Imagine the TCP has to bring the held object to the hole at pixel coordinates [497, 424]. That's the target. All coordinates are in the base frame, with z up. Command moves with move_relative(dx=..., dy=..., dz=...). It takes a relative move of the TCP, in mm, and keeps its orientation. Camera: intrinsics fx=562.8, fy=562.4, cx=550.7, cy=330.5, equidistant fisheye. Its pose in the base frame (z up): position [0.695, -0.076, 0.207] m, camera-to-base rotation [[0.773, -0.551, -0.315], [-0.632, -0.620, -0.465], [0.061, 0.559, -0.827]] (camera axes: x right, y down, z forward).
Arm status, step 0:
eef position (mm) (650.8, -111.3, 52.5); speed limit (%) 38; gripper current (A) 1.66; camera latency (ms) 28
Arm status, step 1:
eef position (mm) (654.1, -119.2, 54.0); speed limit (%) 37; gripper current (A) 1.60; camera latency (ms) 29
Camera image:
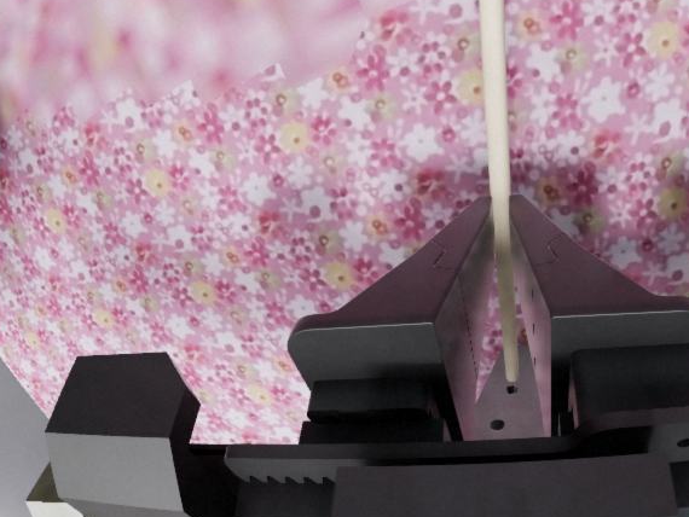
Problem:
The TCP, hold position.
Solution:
move_relative(dx=0.0, dy=0.0, dz=0.0)

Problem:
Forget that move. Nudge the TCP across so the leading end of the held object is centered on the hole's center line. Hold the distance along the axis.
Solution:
move_relative(dx=-5.6, dy=4.3, dz=2.2)

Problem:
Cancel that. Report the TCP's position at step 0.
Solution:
(650.8, -111.3, 52.5)

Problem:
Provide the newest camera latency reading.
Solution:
29 ms

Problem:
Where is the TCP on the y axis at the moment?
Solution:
-119.2
